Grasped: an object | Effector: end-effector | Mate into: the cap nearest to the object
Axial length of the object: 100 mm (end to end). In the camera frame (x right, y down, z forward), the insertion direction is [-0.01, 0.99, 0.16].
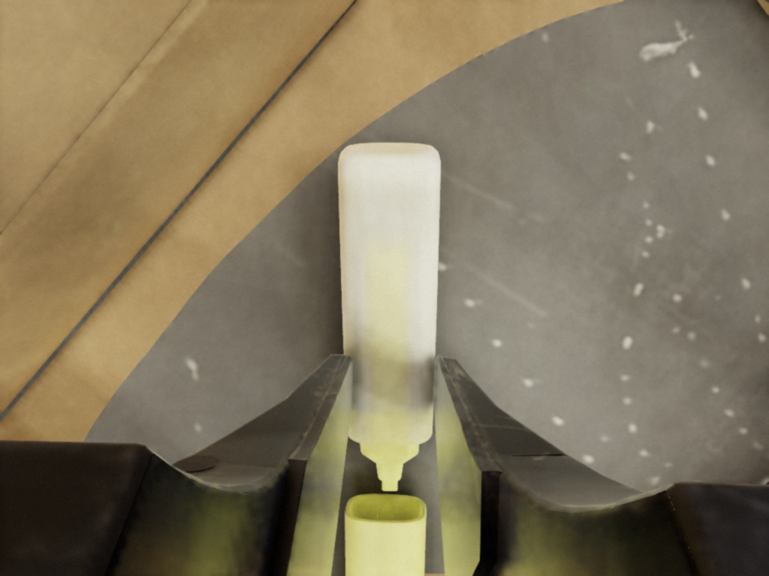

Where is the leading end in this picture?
(389,489)
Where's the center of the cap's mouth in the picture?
(385,507)
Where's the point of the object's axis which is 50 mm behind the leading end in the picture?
(389,342)
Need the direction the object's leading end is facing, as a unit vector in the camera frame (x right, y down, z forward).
[0.00, 0.91, 0.42]
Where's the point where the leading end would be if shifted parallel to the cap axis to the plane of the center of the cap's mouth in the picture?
(389,506)
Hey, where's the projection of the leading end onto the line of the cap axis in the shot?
(386,491)
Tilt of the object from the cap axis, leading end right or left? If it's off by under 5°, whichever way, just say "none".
none
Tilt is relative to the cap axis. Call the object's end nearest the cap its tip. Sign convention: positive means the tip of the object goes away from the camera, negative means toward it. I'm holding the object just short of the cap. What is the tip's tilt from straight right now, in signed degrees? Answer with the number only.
16
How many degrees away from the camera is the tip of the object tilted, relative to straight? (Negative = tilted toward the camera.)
16°
